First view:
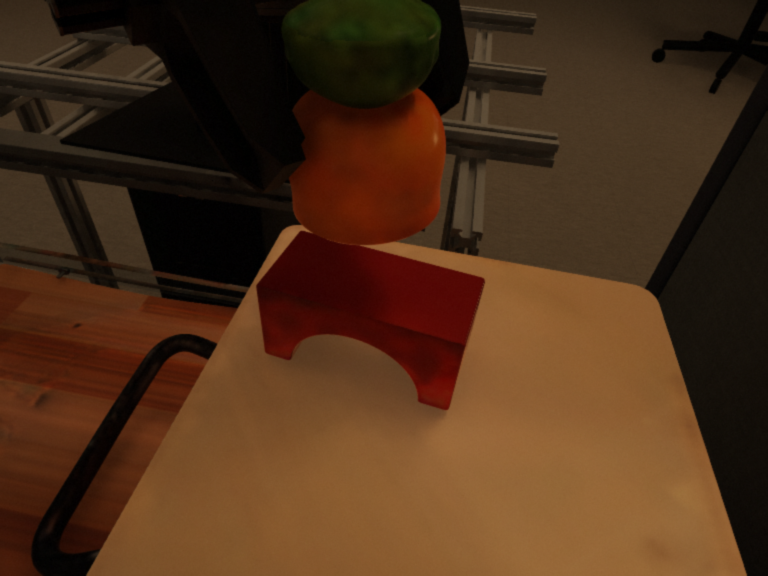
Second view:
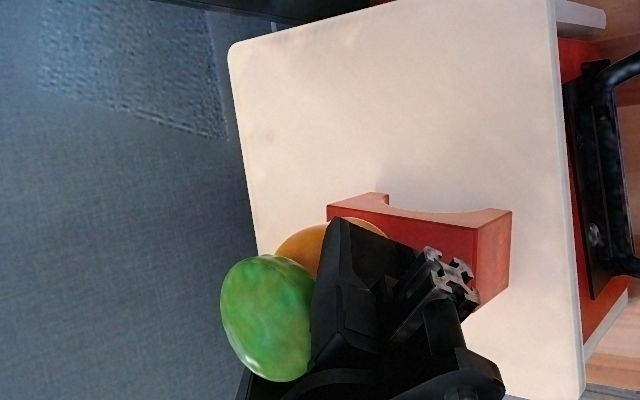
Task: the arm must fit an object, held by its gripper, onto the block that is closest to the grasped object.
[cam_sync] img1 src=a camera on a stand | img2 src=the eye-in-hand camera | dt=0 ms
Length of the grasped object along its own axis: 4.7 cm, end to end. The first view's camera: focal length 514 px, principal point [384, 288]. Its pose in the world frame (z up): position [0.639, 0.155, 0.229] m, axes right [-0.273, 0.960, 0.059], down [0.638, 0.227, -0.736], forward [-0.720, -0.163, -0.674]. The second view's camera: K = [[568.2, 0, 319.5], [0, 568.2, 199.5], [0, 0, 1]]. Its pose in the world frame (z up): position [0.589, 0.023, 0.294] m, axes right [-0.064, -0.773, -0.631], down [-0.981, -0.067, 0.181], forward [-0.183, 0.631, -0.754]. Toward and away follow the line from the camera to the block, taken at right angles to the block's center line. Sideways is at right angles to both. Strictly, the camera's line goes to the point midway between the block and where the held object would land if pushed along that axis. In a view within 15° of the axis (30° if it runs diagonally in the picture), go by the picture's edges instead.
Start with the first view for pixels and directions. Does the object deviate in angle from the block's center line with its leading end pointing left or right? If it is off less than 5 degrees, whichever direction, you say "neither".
neither
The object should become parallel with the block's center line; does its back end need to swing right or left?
right
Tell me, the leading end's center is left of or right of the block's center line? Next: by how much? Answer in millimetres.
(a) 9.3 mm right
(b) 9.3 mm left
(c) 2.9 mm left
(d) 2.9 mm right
c
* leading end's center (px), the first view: [366, 202]
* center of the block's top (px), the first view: [373, 280]
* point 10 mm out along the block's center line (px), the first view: [375, 253]
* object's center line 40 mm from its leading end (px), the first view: [361, 31]
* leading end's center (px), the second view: [354, 274]
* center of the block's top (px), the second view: [393, 255]
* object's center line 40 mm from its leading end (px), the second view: [270, 317]
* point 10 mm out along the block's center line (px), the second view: [377, 263]
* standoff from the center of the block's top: 26.6 mm
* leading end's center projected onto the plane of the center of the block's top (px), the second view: [399, 253]
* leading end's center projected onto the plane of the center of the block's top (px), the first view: [363, 281]
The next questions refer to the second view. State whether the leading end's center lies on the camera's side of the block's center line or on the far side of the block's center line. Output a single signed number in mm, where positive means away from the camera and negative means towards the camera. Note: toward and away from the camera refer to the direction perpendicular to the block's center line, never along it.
-2.9
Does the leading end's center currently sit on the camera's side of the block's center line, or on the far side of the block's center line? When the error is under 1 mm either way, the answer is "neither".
camera's side
